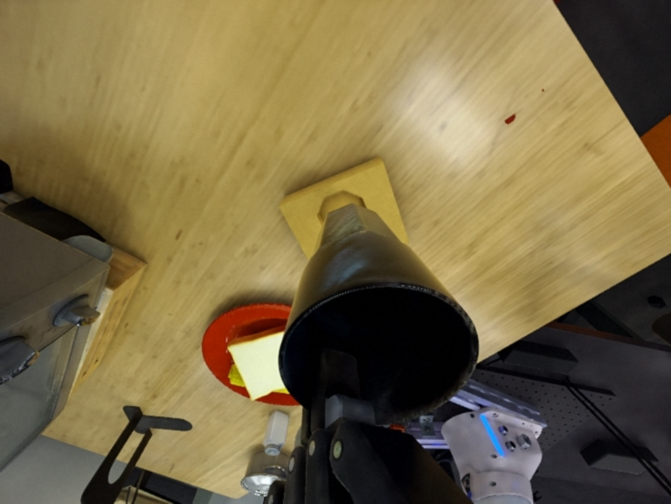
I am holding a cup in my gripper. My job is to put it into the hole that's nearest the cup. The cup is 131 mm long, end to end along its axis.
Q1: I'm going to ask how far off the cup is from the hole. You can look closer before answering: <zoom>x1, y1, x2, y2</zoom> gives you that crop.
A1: <zoom>130, 100, 480, 450</zoom>
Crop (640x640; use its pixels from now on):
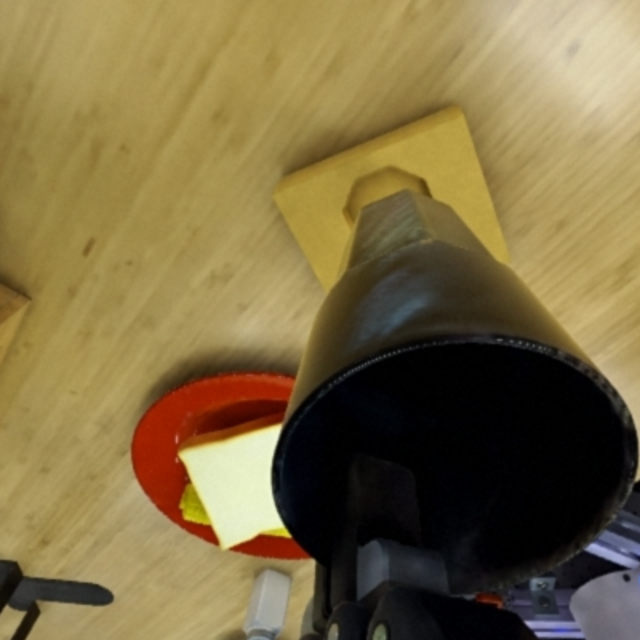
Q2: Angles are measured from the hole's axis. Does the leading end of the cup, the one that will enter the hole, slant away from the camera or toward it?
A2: away
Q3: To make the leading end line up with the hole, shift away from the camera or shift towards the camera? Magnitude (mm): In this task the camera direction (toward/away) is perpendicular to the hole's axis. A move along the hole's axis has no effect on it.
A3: Away, 17 mm
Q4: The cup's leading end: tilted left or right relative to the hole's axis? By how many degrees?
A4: Left, 3 deg
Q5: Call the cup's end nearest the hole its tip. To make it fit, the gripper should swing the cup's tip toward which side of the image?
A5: Right
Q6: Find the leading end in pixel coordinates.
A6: (405,246)
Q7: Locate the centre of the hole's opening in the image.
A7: (389,211)
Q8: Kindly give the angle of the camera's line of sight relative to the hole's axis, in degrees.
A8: 22 deg
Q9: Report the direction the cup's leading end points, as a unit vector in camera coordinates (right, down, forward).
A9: [-0.02, -0.45, 0.89]
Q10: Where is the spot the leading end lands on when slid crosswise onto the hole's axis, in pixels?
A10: (387,279)
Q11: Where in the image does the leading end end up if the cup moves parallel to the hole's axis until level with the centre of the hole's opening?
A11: (402,185)
